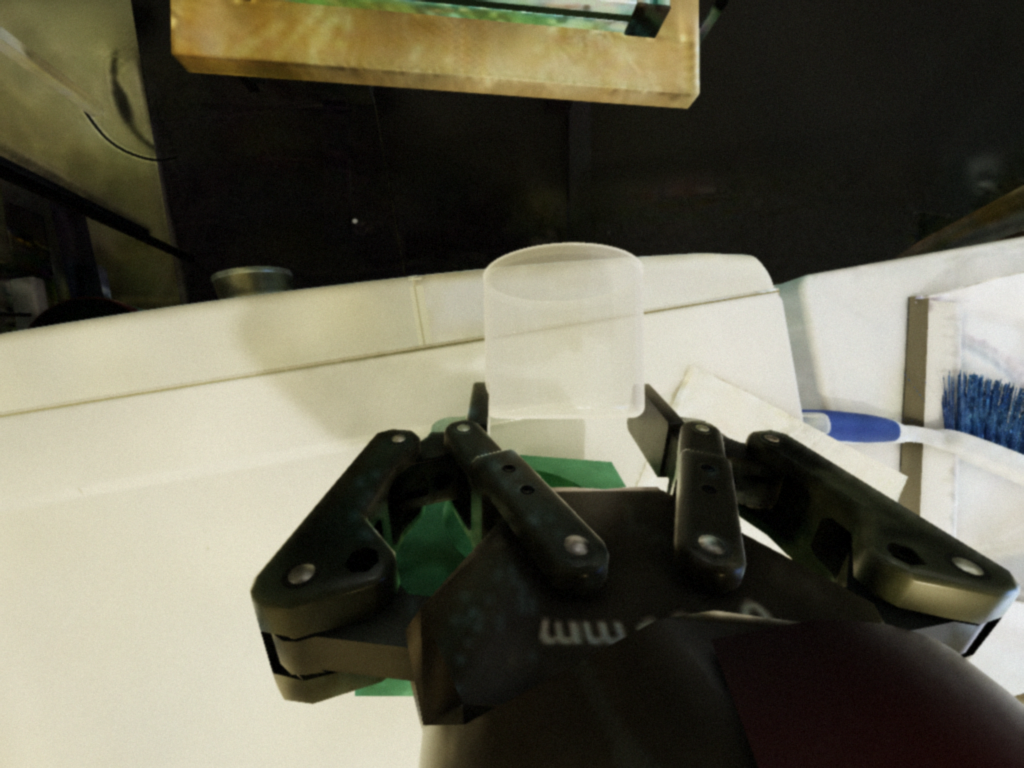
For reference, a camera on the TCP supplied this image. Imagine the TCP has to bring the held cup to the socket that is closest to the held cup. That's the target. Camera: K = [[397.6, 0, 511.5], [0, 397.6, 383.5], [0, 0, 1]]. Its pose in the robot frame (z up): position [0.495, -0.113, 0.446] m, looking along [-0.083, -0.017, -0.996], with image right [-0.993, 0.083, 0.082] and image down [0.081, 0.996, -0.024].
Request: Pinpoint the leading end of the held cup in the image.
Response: (563, 417)
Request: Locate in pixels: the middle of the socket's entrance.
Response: (531, 515)
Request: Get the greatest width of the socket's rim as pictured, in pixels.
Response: 179 px
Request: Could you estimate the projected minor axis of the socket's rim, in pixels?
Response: 114 px
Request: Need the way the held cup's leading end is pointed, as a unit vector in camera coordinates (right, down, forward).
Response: [0.00, 0.99, -0.10]
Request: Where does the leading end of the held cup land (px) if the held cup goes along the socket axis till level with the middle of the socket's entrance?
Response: (549, 492)
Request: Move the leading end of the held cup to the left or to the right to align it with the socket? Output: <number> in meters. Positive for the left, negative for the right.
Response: +0.0055
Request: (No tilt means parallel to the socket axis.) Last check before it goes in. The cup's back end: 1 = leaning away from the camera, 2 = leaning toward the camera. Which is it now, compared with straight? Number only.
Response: 1
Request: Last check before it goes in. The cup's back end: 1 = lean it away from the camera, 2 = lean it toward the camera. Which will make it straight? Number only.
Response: 2
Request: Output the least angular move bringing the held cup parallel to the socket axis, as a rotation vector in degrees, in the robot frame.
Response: [-25, 3, -6]
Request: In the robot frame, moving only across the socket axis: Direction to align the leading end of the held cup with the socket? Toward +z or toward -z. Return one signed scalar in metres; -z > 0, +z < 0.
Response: -0.0154
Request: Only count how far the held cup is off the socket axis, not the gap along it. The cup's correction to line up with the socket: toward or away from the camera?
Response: Toward
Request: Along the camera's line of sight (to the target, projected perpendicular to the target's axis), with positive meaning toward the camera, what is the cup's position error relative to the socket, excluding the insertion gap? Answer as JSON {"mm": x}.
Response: {"mm": -18.2}
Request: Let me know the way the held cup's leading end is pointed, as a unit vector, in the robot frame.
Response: [0.09, 0.99, 0.08]
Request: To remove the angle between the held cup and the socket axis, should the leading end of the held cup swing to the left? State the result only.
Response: Yes
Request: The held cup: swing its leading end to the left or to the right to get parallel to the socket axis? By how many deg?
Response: Left, 11°
